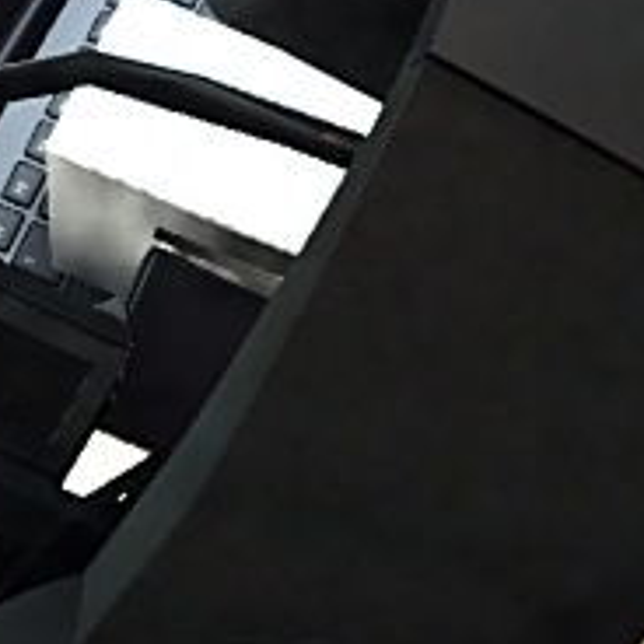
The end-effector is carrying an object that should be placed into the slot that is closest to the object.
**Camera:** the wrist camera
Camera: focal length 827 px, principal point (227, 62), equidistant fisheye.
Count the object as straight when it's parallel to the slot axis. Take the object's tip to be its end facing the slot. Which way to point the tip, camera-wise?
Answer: Toward the camera.
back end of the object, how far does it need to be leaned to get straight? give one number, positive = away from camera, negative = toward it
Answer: +7°
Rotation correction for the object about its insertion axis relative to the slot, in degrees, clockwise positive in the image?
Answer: -9
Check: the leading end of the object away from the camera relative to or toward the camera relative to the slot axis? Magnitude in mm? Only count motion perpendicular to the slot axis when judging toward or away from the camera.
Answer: Hard to tell from this view: somewhere between 11.0 mm toward and 1.0 mm away. A closer look or another angle would help.
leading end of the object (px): (226, 286)
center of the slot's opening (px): (235, 265)
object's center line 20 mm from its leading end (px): (196, 368)
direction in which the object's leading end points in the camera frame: [0.31, -0.73, 0.61]
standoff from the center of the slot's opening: 6.4 mm
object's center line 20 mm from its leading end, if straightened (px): (194, 370)
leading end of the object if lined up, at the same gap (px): (225, 291)
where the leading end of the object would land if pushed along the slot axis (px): (236, 259)
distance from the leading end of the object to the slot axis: 4.5 mm
